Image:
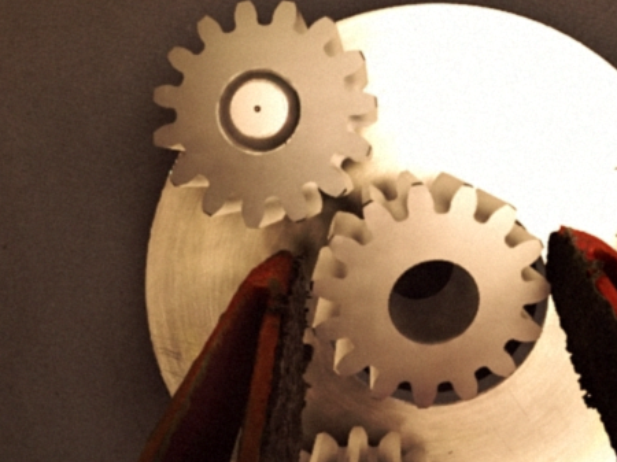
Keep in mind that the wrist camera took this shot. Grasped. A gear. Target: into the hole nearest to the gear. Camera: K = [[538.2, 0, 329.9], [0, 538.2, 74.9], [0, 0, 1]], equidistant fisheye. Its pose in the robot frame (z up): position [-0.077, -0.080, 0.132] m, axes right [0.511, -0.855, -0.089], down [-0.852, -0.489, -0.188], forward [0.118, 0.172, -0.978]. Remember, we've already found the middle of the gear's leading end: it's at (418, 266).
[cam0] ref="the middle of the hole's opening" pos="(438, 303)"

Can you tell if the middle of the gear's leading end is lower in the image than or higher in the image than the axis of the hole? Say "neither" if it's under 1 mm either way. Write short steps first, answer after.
Leading end at (418, 266), hole at (438, 303)
Gap along the axis ≈ 3.5 mm
Pushed straight in, it lands at (417, 263)
Its miss has a component of 40.4 px up in the image
Scale that way ≈ 4.33 px/mm
Offset = 40.4 / 4.33 = 9.3 mm
So: Higher

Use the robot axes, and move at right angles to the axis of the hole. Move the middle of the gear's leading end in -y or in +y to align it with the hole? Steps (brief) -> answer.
Move right ≈ 4.9 mm, along [0.51, -0.86, 0.00]
Move down in the image ≈ 9.3 mm, along [-0.86, -0.51, 0.00]
y: 4.9 × -0.86 + 9.3 × -0.51 = -9.0 mm
So: -y

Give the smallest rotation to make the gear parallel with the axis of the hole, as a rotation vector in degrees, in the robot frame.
[-5, 4, 0]

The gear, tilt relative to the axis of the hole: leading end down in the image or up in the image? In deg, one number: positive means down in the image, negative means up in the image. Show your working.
Leading end at (418, 266)
20 mm back along its center line: (430, 294)
If it were straight, that would be at (426, 284)
The difference has a component of 10.2 px down in the image
At about 5.36 px/mm, that's 10.2 / 5.36 = 1.9 mm
Its back end leans asin(1.9 / 20) = 5° that way, so its leading end points up in the image
So: -5

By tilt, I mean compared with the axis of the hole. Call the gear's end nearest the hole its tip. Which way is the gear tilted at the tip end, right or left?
Left

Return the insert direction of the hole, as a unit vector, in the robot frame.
[0.00, 0.00, -1.00]

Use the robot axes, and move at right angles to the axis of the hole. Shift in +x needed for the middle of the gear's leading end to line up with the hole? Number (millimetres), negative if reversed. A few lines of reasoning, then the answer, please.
Move right ≈ 4.9 mm, along [0.51, -0.86, 0.00]
Move down in the image ≈ 9.3 mm, along [-0.86, -0.51, 0.00]
x: 4.9 × 0.51 + 9.3 × -0.86 = -5.5 mm
So: -5.5
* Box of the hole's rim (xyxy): [326, 192, 547, 405]
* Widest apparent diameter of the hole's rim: 225 px
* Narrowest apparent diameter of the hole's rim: 209 px
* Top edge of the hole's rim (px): (439, 191)
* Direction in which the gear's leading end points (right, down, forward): [0.05, 0.09, 0.99]
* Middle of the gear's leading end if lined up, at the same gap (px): (440, 307)
